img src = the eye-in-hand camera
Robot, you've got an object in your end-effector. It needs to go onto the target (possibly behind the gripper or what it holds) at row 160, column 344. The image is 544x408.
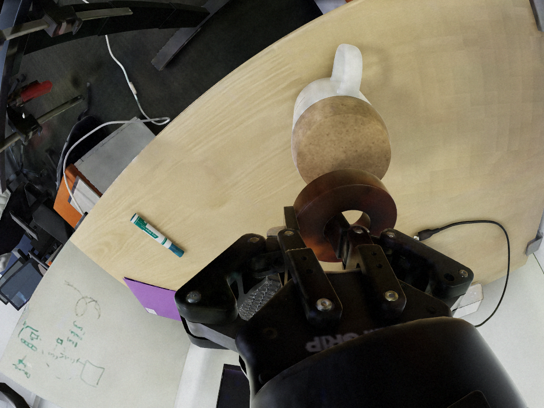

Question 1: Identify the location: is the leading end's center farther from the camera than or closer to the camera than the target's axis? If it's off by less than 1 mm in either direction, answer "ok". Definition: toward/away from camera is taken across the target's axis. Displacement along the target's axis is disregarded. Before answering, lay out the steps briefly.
Leading end at (341, 211), target at (344, 160)
Gap along the axis ≈ 28.1 mm
Pushed straight on, it lands at (337, 189)
Its miss has a component of 27.2 px farther from the camera
Scale that way ≈ 1.03 px/mm
Offset = 27.2 / 1.03 = 26.4 mm
Answer: farther
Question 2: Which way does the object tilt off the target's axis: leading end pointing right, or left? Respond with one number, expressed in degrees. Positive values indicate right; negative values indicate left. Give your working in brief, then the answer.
Leading end at (341, 211)
10 mm back along its center line: (344, 220)
If it were straight, that would be at (342, 220)
The difference has a component of 1.8 px right
At about 1.38 px/mm, that's 1.8 / 1.38 = 1.3 mm
Its tail end leans asin(1.3 / 10) = 7° that way, so its leading end points left
Answer: -7
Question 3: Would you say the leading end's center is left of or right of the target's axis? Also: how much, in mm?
10.4 mm left
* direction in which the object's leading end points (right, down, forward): [-0.01, -0.63, 0.78]
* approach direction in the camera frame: [0.12, -0.64, 0.76]
